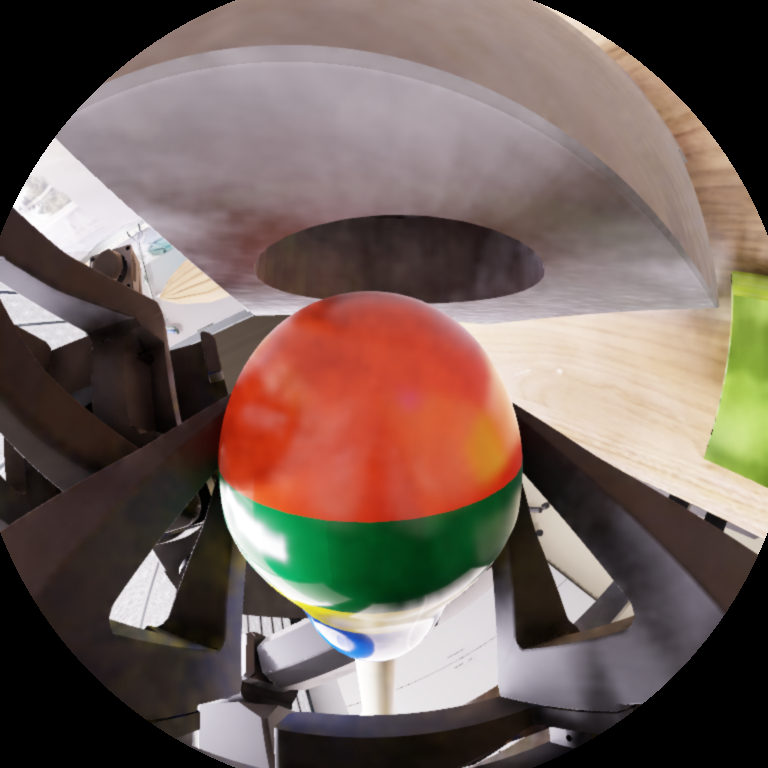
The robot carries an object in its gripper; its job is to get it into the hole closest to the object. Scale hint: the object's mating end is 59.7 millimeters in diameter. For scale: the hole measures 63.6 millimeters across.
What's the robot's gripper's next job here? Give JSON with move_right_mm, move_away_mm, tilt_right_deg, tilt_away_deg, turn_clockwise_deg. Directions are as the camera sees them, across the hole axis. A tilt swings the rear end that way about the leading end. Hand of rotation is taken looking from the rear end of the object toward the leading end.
{"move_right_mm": 6.2, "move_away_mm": 8.1, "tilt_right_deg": -1, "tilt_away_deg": 2, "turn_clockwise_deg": 0}
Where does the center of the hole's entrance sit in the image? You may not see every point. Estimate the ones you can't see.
(399, 279)
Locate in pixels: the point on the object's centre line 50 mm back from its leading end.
(371, 529)
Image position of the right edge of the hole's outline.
(527, 289)
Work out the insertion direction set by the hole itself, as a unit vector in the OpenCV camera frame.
[0.01, -0.99, -0.11]
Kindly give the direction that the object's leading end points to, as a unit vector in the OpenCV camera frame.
[0.00, -1.00, -0.08]
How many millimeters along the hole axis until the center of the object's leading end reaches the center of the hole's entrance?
6 mm
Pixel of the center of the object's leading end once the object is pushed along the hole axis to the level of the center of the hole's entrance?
(370, 269)
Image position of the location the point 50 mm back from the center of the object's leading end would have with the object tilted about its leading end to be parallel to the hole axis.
(369, 525)
